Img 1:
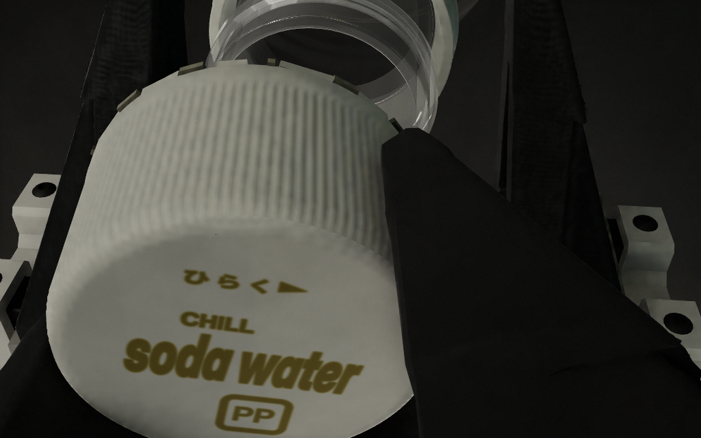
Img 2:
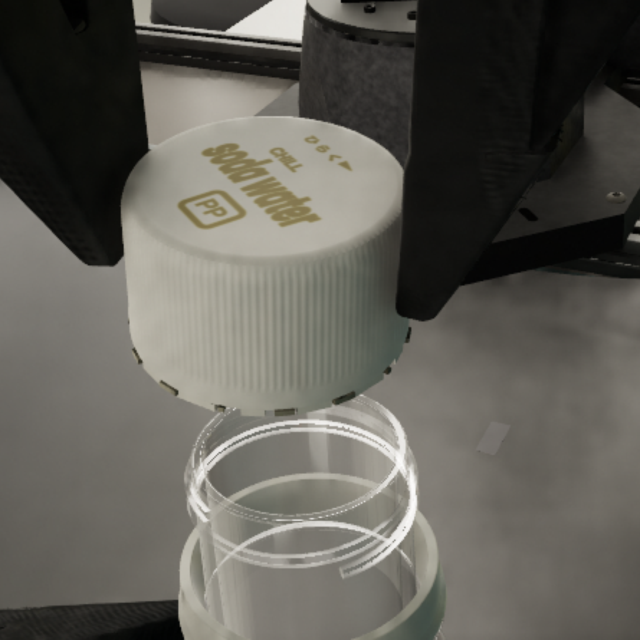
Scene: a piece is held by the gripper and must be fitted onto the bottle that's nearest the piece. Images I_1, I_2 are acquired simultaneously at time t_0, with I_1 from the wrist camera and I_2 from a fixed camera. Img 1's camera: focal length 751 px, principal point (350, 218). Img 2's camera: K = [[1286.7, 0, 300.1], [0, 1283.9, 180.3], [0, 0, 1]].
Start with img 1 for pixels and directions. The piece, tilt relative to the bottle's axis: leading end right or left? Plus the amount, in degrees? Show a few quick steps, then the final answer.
Leading end at (258, 200)
10 mm back along its center line: (252, 278)
If it were straight, that would be at (238, 276)
The difference has a component of 14.3 px right
At about 12.07 px/mm, that's 14.3 / 12.07 = 1.2 mm
Its back end leans asin(1.2 / 10) = 7° that way, so its leading end points left
Answer: 7 deg left
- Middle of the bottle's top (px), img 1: (316, 120)
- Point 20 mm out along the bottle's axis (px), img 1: (290, 246)
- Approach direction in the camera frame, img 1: [0.08, -0.66, 0.75]
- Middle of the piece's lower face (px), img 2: (269, 323)
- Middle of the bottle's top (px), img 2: (298, 448)
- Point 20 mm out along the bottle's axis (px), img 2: (285, 295)
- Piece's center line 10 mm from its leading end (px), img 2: (268, 248)
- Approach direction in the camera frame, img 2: [0.07, 0.89, 0.44]
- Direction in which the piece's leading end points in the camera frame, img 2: [0.00, 0.85, 0.53]
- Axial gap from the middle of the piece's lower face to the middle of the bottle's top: 14.7 mm
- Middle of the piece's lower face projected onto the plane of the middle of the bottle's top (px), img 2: (280, 432)
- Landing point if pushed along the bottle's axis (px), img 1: (281, 113)
